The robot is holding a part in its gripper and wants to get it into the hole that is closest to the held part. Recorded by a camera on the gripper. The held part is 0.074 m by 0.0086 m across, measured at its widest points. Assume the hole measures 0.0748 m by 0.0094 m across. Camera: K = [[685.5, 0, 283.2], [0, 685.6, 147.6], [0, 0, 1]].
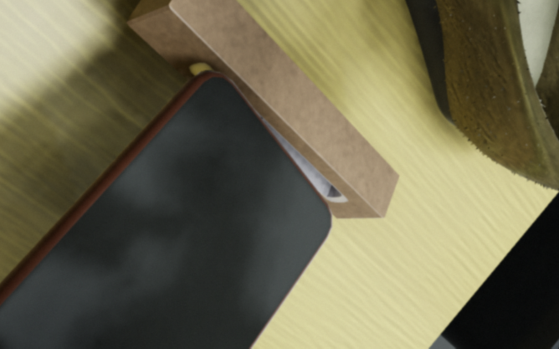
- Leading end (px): [277, 144]
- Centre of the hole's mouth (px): [274, 139]
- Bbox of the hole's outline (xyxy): [193, 68, 344, 197]
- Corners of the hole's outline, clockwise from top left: [193, 73], [211, 68], [344, 196], [325, 197]
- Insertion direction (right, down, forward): [0.37, -0.81, 0.46]
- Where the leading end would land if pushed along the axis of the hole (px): [286, 124]
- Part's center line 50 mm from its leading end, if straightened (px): [213, 280]
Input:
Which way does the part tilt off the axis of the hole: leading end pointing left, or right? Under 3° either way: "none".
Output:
Right
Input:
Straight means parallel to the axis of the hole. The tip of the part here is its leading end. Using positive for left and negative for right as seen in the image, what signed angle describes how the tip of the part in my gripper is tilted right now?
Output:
-12°
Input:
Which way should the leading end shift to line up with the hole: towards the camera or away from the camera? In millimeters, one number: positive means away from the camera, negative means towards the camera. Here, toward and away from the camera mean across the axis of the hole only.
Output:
13.9
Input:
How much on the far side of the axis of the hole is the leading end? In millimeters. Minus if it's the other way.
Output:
-13.9
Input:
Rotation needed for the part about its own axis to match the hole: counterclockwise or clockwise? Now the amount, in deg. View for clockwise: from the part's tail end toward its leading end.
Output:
Clockwise, 1°
